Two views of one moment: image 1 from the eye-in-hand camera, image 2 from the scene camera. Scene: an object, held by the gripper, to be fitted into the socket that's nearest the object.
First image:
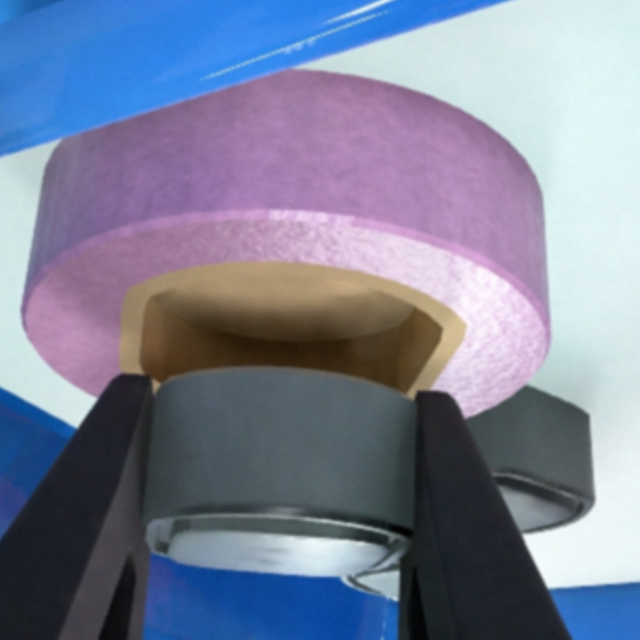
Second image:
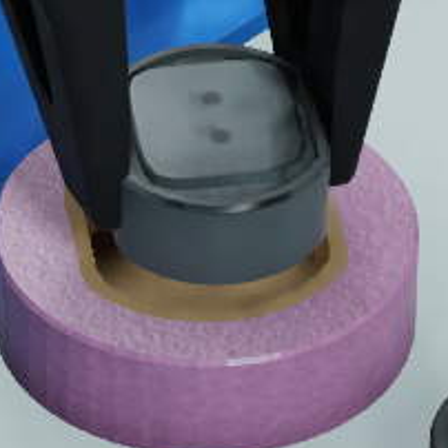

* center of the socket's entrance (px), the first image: [284, 351]
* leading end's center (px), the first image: [283, 409]
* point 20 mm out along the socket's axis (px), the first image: [273, 562]
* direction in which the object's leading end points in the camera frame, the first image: [0.05, -0.93, 0.38]
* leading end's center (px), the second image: [213, 206]
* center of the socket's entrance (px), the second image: [204, 223]
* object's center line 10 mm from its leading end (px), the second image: [215, 142]
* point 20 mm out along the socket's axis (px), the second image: [206, 86]
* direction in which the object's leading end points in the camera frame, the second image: [0.00, 0.74, 0.67]
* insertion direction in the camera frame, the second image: [0.02, 0.79, 0.61]
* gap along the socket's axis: 4.7 mm
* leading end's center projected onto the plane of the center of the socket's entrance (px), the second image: [212, 238]
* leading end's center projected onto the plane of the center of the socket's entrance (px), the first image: [285, 363]

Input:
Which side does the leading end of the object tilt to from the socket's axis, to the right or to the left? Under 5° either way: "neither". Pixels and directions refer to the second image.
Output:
neither

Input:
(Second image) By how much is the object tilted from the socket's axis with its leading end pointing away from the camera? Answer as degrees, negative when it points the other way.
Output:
5

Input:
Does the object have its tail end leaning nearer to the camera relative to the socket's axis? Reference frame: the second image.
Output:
yes

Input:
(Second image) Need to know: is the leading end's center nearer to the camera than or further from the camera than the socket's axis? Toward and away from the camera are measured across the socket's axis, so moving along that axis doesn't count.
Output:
nearer

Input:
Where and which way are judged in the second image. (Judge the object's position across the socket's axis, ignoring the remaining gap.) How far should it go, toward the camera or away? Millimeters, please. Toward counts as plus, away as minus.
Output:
-2.6 mm

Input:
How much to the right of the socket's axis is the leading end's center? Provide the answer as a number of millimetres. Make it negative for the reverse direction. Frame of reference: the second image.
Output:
0.9
